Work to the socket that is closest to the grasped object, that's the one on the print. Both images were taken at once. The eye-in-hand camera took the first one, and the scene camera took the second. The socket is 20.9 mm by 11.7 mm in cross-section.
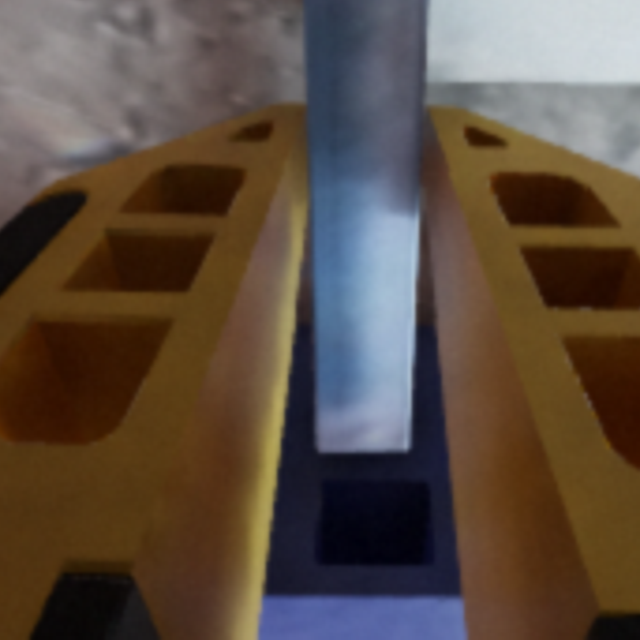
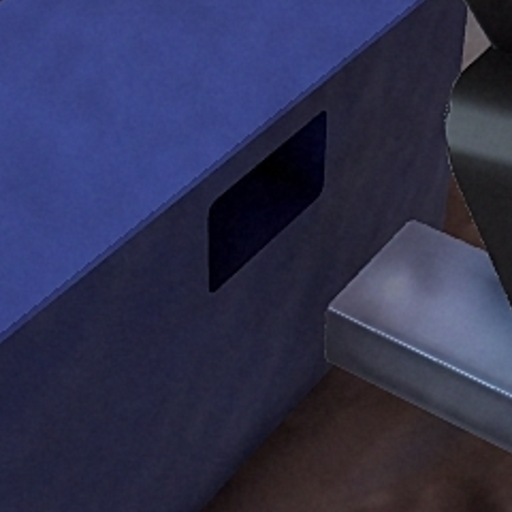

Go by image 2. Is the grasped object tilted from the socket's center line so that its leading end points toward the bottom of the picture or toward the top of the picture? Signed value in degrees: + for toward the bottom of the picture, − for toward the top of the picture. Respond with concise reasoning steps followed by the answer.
Leading end at [366, 286]
10 mm back along its center line: [449, 324]
If it were straight, that would be at [449, 324]
The difference has a component of 0.9 px toward the bottom of the picture
At about 9.91 px/mm, that's 0.9 / 9.91 = 0.1 mm
Its rear end leans asin(0.1 / 10) = 1° that way, so its leading end points toward the top of the picture
Answer: -1
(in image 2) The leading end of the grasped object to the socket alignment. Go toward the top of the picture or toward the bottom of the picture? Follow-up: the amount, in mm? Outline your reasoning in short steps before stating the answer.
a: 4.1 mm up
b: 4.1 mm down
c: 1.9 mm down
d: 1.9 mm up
Leading end at [366, 286], socket at [270, 199]
Gap along the axis ≈ 11.0 mm
Pushed straight in, it lands at [280, 246]
Its miss has a component of 39.2 px toward the bottom of the picture
Scale that way ≈ 9.55 px/mm
Offset = 39.2 / 9.55 = 4.1 mm
Answer: a
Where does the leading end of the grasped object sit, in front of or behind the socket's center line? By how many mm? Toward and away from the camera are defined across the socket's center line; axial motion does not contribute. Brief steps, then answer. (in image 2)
Image 2: leading end at [366, 286], socket at [270, 199]
Image 1: leading end at [362, 429], socket at [374, 520]
Let g be the gap along the axis, d the offset away from image 2's camera, and s the offset downward in image 2
s ≈ 4.1 mm
In image 2 it looks 13.0 mm out along the axis: 0.9 g + 0.44 d - 0.01 s = 13.0
In image 1 it looks -2.3 mm across the axis (right is positive): -0.72 d + 0.69 s = -2.3
Solving: g = 11.0 mm, d = 7.1 mm
Answer: 7.1 mm behind
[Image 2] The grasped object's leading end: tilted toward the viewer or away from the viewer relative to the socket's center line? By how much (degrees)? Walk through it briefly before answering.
Leading end at [366, 286]
10 mm back along its center line: [449, 324]
If it were straight, that would be at [449, 324]
The difference has a component of 0.0 px away from the viewer
At about 2.97 px/mm, that's 0.0 / 2.97 = 0.0 mm
Its rear end leans asin(0.0 / 10) = 0° that way
Answer: 0°
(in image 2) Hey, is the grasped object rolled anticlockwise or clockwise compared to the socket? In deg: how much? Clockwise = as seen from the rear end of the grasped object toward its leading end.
1° anticlockwise
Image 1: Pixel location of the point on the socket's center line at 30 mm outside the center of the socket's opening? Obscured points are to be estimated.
[375, 406]
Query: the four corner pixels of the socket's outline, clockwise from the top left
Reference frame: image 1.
[319, 480], [429, 481], [436, 566], [313, 565]
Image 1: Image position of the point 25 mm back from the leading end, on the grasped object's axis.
[363, 331]
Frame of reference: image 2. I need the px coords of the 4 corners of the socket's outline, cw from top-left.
[207, 206], [327, 106], [323, 192], [208, 297]
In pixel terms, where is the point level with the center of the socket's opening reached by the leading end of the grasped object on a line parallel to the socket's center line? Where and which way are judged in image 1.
[362, 467]
